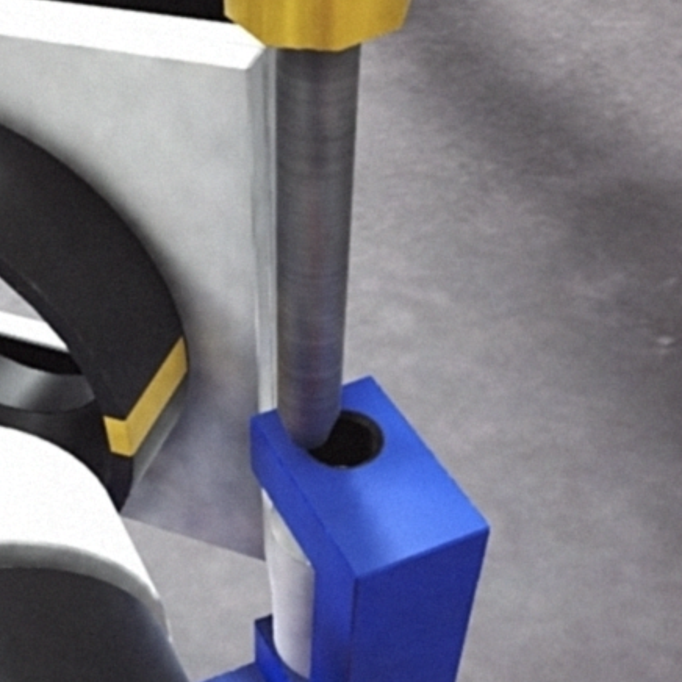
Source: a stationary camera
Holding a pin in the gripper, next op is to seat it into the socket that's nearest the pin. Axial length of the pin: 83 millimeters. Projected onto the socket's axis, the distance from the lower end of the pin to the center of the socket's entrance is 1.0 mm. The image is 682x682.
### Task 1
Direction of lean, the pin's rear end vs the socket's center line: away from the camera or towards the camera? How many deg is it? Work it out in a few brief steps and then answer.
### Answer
Leading end at [307, 437]
30 mm back along its center line: [313, 220]
If it were straight, that would be at [315, 220]
The difference has a component of 0.3 px away from the camera
At about 6.6 px/mm, that's 0.3 / 6.6 = 0.0 mm
Its rear end leans asin(0.0 / 30) = 0° that way
So: 0°
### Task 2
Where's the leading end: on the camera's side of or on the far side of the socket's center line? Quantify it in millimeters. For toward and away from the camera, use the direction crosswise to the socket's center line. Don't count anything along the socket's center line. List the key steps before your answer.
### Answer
Leading end at [307, 437], socket at [342, 439]
Gap along the axis ≈ 1.0 mm
Pushed straight in, it lands at [307, 443]
Its miss has a component of 5.9 px towards the camera
Scale that way ≈ 6.51 px/mm
Offset = 5.9 / 6.51 = 0.9 mm
So: 0.9 mm to the camera's side
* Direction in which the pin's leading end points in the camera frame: [0.09, 0.66, 0.75]
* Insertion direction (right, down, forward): [0.09, 0.66, 0.75]
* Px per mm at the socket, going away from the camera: 6.5
